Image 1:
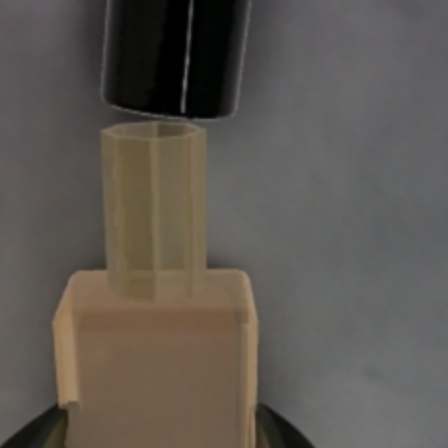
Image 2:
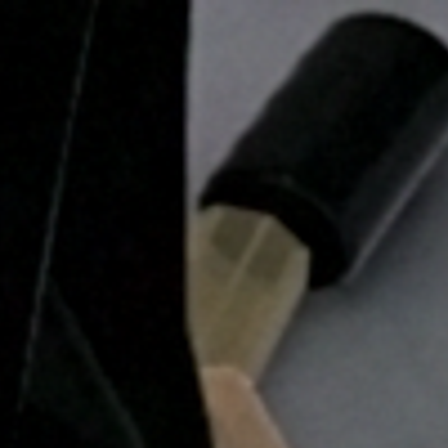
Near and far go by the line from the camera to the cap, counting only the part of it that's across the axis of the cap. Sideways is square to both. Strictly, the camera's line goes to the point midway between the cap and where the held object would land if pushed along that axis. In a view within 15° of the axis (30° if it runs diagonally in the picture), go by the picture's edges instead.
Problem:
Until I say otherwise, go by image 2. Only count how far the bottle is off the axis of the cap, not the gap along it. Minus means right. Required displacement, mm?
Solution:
-1.7 mm
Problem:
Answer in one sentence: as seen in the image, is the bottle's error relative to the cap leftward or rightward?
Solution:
Its error is leftward.
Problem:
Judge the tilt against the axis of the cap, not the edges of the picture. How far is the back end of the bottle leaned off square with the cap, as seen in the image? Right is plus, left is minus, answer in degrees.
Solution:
5°
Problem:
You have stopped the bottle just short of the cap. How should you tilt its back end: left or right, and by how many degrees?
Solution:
Left, 5°
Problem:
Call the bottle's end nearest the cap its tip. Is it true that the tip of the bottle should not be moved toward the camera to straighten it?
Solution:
No
